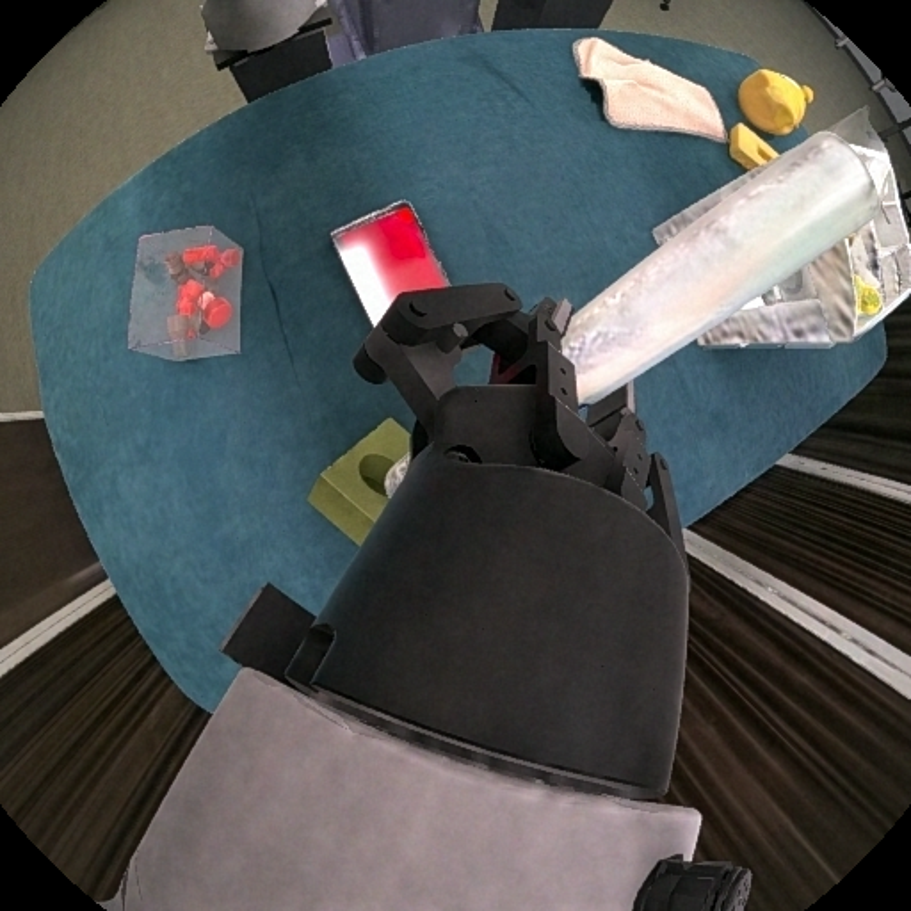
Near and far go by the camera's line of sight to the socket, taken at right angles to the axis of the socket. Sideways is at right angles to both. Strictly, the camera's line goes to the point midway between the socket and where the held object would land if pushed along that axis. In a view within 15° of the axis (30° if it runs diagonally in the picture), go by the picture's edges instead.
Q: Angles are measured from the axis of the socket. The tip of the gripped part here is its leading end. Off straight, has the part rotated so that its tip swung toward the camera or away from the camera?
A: Away from the camera

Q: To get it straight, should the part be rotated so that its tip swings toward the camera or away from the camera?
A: Toward the camera

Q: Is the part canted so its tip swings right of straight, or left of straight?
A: Left

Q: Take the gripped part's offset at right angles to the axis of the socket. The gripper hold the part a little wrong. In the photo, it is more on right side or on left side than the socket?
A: Right side
